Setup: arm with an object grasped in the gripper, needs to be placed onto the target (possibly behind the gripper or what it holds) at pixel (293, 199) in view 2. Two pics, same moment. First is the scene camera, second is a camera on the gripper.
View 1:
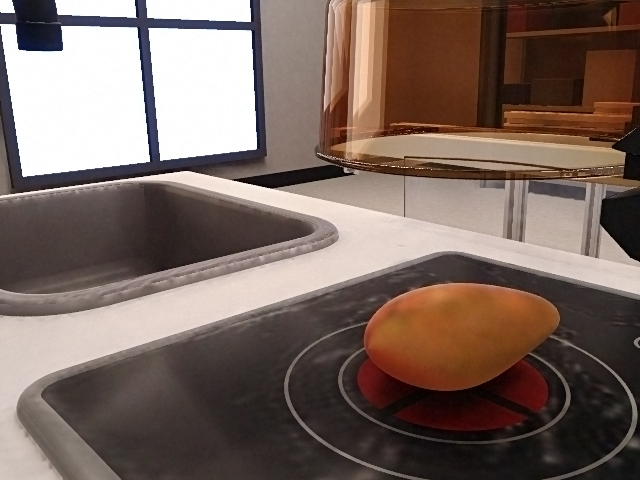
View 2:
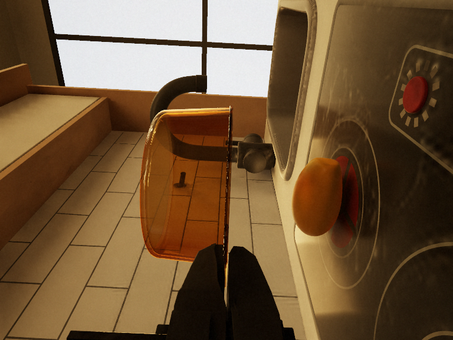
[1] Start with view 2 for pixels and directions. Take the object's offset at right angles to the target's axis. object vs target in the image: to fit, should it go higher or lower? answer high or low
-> low

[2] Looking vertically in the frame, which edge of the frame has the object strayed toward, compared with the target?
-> The top edge

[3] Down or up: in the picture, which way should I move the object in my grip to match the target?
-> down

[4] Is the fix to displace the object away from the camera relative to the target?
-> Yes

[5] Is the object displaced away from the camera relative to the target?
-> No
